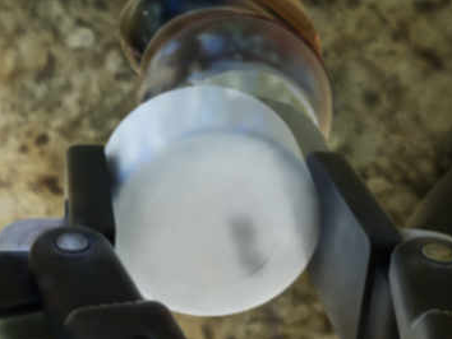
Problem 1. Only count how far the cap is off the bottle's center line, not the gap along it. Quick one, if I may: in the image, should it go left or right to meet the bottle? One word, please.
right
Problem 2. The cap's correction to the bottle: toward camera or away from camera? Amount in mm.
Away from camera, 7.9 mm.
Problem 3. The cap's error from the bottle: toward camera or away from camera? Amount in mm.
Toward camera, 7.9 mm.
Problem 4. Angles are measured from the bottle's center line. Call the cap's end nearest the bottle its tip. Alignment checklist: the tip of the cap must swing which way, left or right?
right
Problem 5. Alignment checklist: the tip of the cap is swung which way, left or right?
left
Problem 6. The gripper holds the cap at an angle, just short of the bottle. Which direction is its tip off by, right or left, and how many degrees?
Left, 4 degrees
